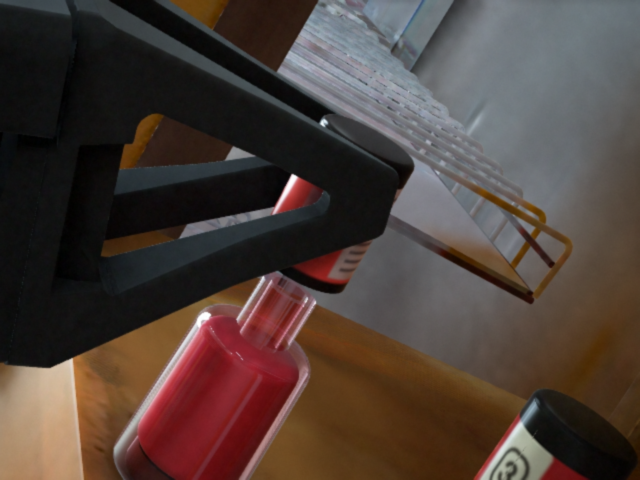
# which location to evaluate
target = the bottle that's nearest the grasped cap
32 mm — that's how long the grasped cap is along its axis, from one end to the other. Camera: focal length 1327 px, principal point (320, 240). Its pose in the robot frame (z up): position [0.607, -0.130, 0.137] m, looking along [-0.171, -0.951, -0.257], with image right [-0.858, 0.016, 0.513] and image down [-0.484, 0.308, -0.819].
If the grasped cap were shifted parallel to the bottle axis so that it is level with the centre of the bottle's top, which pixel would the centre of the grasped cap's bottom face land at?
(291, 279)
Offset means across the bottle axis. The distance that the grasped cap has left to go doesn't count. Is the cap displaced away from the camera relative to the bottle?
Yes
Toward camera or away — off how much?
6.6 mm away from the camera.
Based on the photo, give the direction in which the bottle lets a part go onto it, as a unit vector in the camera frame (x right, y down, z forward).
[-0.51, 0.82, 0.26]
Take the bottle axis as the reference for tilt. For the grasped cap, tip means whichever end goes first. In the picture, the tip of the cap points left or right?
right
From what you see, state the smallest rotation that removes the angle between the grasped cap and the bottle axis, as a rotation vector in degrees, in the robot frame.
[2, -3, 0]
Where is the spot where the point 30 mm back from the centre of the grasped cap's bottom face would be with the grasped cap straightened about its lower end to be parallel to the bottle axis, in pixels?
(373, 148)
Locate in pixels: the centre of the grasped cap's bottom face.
(300, 265)
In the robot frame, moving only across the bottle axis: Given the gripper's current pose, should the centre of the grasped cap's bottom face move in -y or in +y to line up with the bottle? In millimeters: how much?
+y, 6.6 mm
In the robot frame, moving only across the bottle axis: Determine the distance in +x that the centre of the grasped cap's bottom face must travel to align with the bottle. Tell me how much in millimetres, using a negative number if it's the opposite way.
0.3
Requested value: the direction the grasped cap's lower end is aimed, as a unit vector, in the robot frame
[-0.05, -0.04, -1.00]
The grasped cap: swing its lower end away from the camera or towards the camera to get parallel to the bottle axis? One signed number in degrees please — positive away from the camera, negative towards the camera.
-3
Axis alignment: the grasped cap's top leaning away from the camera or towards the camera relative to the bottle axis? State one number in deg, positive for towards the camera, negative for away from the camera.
3
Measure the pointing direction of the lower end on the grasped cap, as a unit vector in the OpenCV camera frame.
[-0.47, 0.83, 0.30]
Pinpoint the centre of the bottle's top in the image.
(290, 289)
